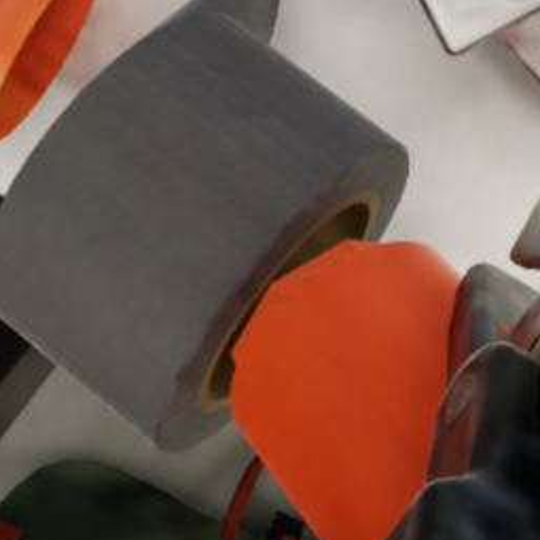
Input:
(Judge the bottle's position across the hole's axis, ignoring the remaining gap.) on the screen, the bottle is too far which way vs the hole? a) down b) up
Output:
b
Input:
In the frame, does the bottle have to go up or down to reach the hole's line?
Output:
It has to go down in the frame.
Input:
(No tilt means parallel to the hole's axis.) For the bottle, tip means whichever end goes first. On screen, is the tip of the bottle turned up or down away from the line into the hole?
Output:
up
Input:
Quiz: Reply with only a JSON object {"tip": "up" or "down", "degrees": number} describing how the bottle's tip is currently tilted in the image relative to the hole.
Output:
{"tip": "up", "degrees": 11}
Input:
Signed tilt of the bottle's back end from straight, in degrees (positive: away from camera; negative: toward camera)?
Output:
-24°
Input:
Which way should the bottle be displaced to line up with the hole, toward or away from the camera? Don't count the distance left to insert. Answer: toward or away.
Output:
away
